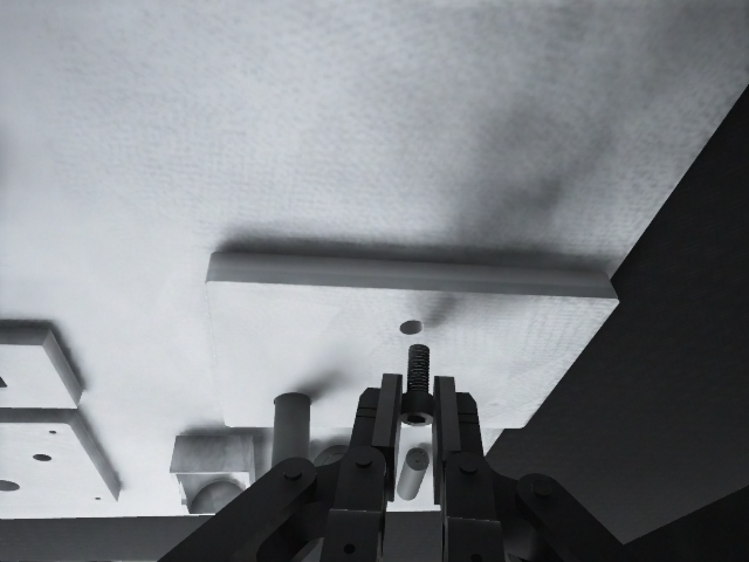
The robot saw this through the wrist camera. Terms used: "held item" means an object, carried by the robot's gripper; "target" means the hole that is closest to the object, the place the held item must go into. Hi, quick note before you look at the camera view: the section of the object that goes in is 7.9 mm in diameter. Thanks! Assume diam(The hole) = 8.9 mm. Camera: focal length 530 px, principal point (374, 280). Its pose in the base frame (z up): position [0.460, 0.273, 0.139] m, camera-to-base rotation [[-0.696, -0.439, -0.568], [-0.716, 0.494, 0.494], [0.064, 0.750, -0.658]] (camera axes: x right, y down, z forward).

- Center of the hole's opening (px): (411, 327)
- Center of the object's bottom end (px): (419, 348)
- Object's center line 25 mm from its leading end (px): (417, 411)
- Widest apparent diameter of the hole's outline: 24 px
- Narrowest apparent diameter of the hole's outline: 14 px
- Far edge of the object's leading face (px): (419, 354)
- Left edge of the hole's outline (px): (399, 329)
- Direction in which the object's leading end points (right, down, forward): [0.08, -0.79, 0.60]
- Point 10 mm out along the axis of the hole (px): (414, 349)
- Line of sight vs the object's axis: 60°
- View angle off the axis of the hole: 54°
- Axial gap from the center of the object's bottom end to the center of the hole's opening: 8 mm
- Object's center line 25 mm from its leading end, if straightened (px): (427, 409)
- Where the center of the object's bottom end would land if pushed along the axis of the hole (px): (416, 330)
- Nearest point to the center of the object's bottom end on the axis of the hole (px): (414, 345)

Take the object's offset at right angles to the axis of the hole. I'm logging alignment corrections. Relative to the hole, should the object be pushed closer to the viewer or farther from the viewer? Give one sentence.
It should be pushed closer to the viewer.

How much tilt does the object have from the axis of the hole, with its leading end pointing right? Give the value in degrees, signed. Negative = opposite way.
9

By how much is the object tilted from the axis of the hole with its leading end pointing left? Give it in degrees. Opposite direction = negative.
-9

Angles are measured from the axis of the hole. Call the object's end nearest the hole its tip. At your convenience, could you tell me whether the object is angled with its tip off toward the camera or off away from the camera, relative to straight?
Toward

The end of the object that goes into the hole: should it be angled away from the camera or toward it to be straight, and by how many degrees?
Away from the camera, 3°

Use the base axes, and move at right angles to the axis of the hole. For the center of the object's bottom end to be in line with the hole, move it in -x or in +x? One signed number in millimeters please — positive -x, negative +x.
-3

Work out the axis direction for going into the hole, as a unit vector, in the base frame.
[0.00, 0.00, -1.00]

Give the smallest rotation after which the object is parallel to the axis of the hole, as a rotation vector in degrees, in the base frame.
[9, -3, 0]

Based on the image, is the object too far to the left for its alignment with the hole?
No
